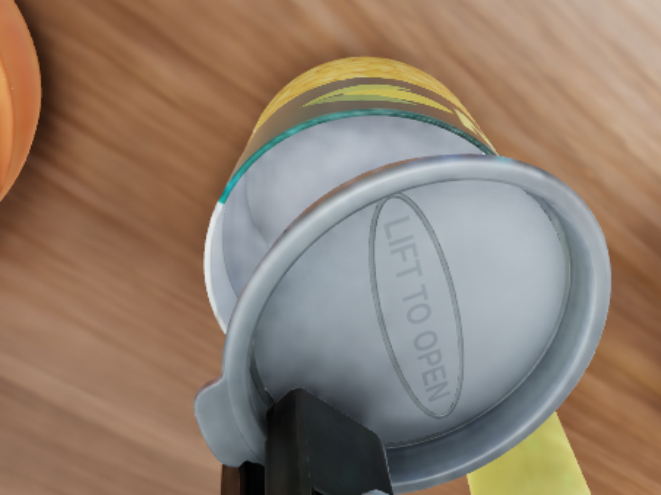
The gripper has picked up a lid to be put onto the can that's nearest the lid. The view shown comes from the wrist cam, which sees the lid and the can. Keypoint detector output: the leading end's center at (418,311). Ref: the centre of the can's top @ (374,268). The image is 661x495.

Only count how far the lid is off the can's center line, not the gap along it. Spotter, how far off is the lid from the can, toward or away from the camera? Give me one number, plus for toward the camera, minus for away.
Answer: -0.9 mm

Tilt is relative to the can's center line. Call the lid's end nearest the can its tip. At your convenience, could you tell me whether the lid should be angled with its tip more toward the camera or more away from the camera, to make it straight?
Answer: Away

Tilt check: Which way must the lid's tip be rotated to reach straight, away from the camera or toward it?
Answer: The tip must be rotated 6° away from the camera.

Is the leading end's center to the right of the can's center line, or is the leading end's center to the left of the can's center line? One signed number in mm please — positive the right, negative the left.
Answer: 7.1

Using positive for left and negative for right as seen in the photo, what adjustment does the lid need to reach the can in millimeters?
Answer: +7.1 mm

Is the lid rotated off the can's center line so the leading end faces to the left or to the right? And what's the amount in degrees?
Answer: left, 12 deg

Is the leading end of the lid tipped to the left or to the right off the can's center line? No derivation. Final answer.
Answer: left

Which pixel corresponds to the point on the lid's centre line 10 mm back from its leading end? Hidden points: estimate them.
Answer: (437,348)

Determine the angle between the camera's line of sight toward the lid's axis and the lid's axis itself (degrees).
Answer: 40 deg

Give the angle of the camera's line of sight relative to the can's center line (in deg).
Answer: 28 deg

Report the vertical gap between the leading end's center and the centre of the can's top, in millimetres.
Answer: 16.4 mm

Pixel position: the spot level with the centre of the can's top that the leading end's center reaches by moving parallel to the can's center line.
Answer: (410,267)

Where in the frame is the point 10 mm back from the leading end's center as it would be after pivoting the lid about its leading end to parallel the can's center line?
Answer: (425,345)

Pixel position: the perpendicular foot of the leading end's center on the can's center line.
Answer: (377,312)
